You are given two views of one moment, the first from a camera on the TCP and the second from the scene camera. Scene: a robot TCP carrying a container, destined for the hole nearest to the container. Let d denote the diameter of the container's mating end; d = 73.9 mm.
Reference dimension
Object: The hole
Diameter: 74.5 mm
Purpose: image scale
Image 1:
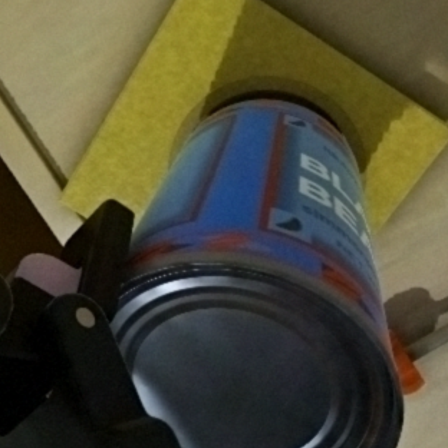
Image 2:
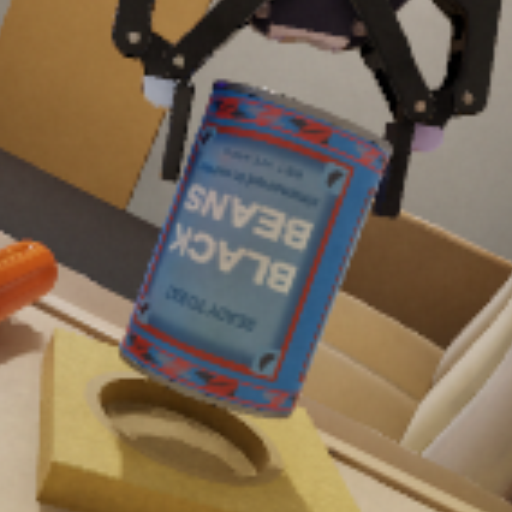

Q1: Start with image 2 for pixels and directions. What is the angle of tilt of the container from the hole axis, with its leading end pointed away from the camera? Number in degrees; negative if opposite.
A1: -9
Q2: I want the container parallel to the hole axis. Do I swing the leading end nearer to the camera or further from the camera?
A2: Further
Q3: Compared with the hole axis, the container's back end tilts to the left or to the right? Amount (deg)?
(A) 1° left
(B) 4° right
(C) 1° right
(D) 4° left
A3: D
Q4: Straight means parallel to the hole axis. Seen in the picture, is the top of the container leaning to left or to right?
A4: left
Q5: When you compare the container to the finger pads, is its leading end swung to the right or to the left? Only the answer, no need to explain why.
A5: Left
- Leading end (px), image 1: (265, 186)
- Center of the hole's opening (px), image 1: (266, 175)
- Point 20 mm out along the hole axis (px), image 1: (266, 188)
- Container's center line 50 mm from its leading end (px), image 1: (253, 253)
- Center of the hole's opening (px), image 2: (185, 424)
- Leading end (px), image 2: (205, 383)
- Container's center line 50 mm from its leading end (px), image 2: (248, 266)
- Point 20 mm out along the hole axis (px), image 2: (204, 381)
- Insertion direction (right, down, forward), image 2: [-0.40, 0.89, 0.21]
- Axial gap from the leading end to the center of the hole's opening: 1.94 cm
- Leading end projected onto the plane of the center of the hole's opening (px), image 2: (186, 425)
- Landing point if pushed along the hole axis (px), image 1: (265, 174)
